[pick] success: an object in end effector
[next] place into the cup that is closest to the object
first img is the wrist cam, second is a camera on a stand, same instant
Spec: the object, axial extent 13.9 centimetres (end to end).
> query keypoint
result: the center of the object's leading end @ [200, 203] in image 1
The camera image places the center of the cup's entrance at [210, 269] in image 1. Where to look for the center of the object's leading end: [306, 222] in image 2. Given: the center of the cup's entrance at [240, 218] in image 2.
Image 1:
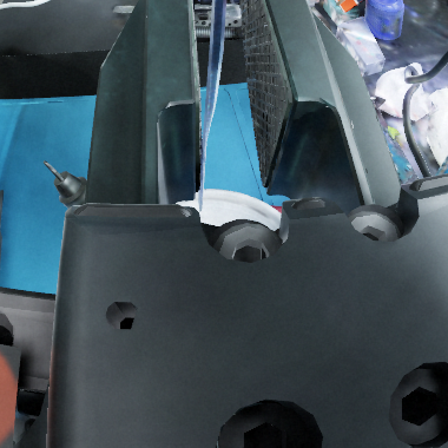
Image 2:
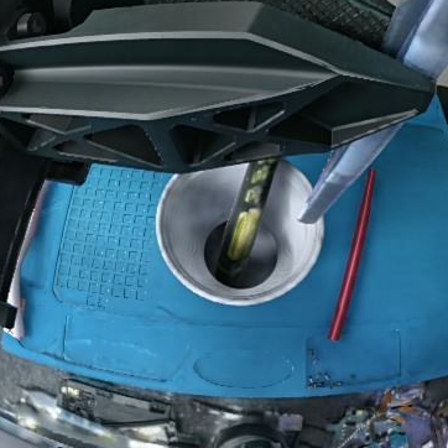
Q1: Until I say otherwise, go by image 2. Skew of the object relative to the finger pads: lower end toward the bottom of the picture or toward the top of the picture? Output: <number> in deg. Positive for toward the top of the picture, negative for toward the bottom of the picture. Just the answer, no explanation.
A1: 0
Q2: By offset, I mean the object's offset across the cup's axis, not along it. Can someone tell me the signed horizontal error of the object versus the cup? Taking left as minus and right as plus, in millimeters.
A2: +26.3 mm
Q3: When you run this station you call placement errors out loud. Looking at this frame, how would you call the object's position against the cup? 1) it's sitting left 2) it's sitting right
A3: 2
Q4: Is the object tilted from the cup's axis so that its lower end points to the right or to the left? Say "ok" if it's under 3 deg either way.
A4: ok
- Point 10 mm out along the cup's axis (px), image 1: [211, 257]
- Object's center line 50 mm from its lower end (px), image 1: [203, 107]
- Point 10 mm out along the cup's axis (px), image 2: [240, 210]
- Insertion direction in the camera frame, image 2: [-0.07, 0.50, 0.86]
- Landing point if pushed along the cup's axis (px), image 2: [305, 223]
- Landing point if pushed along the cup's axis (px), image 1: [200, 205]
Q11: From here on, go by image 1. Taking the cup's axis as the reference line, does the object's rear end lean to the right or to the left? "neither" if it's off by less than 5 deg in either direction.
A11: neither
